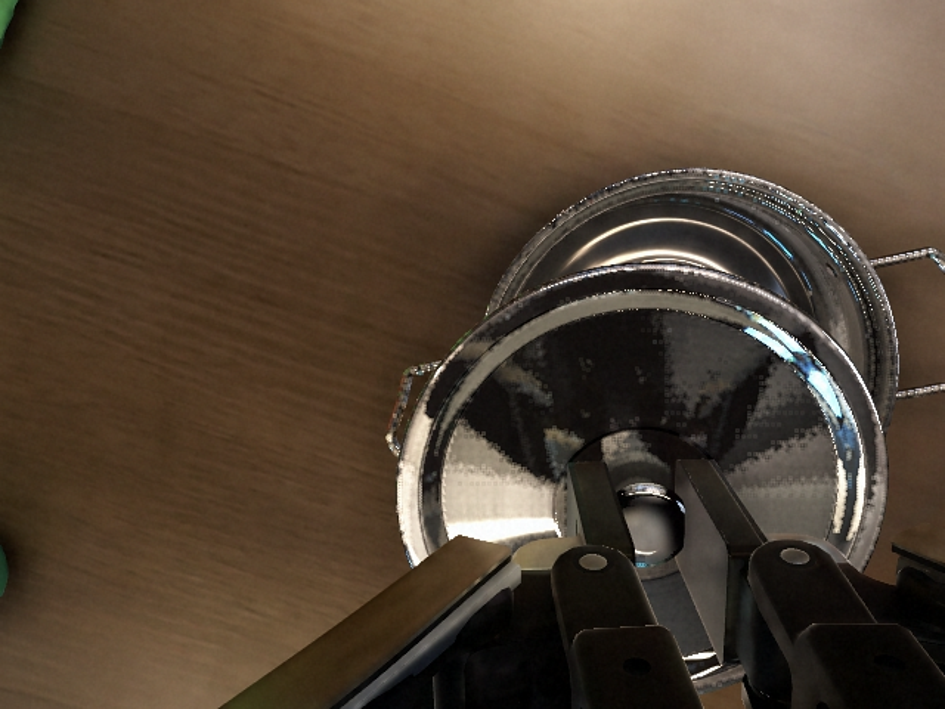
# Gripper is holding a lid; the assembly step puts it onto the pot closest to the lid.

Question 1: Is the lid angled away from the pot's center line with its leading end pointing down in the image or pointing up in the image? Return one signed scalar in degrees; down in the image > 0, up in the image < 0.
-6

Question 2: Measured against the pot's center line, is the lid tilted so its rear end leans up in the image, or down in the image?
down
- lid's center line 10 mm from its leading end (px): (643, 522)
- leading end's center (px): (636, 497)
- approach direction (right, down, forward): [0.03, -0.21, 0.98]
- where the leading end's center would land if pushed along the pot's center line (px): (616, 451)
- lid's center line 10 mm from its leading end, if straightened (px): (644, 517)
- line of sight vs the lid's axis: 29 deg
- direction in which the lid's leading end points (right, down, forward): [0.04, -0.31, 0.95]
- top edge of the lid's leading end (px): (651, 260)
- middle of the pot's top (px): (683, 384)

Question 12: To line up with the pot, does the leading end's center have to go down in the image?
no

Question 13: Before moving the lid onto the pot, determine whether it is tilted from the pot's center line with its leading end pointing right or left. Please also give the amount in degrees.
1 deg right

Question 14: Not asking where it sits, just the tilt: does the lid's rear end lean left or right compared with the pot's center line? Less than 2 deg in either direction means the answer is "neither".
neither
